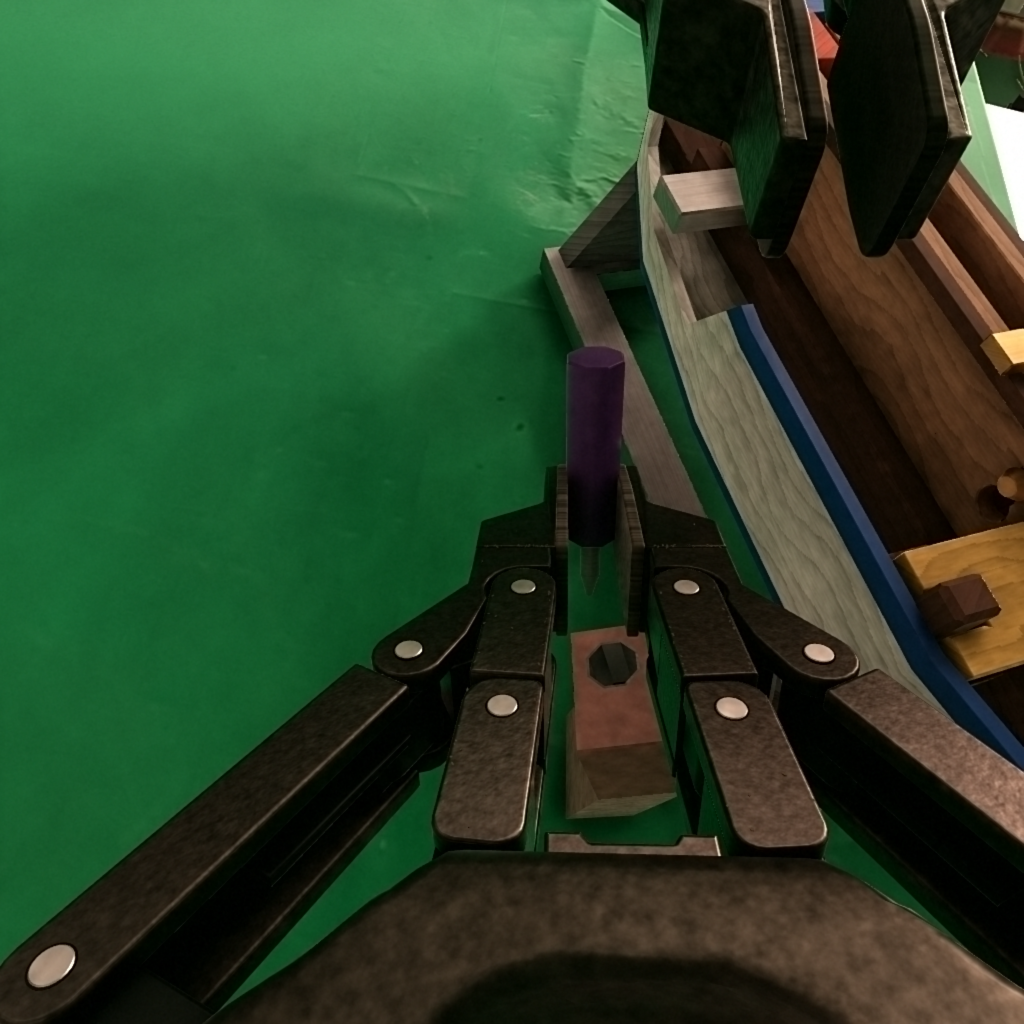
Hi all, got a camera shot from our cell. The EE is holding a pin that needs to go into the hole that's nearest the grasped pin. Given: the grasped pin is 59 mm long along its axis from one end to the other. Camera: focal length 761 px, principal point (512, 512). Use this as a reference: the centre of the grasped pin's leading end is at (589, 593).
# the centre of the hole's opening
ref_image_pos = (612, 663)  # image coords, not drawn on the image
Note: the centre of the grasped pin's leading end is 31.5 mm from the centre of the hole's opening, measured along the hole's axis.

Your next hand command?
Swing the pin's rear end 15° left and 12° towards the camera, pivoting on its leading end. Then push it straight in.
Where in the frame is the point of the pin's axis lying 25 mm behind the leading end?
(591, 504)
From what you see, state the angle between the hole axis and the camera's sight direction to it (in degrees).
32
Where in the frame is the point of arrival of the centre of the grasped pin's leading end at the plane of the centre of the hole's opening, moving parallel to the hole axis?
(611, 662)
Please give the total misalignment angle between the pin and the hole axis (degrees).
19
